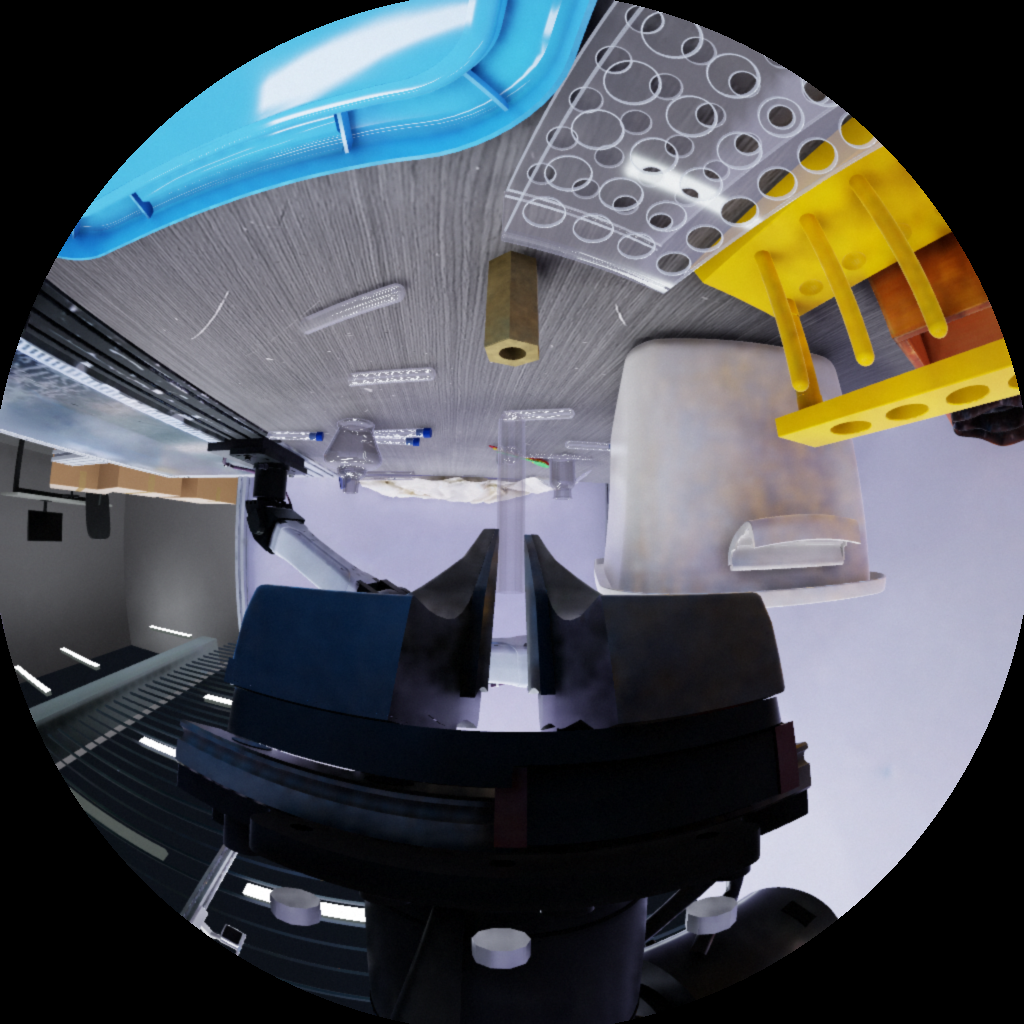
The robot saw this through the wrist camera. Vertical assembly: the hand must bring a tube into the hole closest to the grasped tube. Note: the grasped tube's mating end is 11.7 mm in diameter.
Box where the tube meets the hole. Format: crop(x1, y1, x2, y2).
crop(410, 330, 650, 570)
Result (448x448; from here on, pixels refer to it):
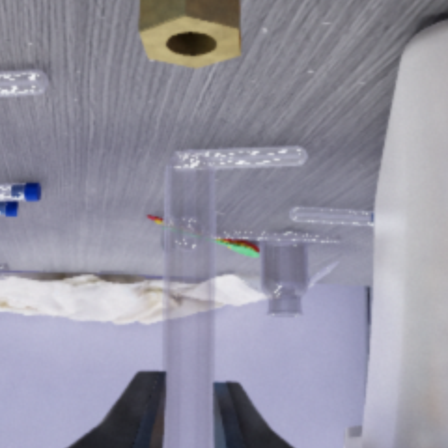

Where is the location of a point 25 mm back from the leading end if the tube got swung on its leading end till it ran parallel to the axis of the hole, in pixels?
(189, 254)

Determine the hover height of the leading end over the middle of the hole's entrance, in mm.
29.0

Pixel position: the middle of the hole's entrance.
(191, 44)

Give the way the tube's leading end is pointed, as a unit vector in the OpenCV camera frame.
[0.01, -0.99, 0.11]

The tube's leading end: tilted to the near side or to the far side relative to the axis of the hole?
far side

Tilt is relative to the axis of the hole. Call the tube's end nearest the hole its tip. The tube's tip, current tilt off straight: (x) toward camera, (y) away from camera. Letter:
y

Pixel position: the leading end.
(190, 151)

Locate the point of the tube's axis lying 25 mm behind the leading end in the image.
(189, 253)

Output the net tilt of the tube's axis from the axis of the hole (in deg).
3
